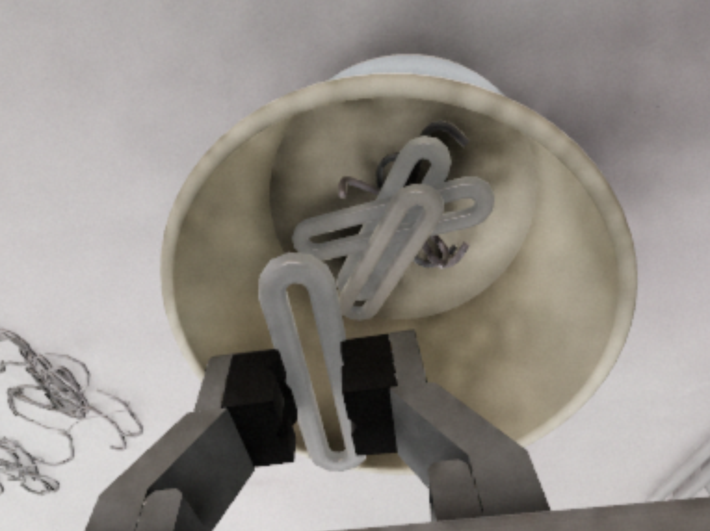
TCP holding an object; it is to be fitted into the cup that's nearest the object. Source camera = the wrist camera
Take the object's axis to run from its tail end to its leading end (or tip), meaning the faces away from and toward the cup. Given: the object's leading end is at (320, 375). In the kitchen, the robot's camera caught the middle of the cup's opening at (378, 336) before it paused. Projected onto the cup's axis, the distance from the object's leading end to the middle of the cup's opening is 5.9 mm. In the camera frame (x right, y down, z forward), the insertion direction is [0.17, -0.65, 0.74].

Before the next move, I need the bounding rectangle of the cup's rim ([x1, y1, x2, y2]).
[172, 98, 621, 469]
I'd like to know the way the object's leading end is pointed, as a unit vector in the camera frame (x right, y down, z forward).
[0.01, -0.66, 0.75]
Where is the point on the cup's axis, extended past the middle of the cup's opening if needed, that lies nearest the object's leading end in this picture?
(375, 353)
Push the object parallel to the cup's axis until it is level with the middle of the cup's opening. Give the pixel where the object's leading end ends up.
(324, 358)
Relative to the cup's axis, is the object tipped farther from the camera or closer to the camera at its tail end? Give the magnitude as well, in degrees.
1.4 degrees closer
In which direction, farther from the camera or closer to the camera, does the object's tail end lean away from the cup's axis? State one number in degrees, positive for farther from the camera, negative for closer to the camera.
-1.4
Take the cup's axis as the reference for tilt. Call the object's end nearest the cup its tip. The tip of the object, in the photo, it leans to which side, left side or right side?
left
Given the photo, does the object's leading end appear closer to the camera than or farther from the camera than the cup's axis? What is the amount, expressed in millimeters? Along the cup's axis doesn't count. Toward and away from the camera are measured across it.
9.0 mm farther
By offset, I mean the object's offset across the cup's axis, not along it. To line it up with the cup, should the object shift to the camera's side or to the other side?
the camera's side
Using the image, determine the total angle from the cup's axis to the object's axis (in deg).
9.4
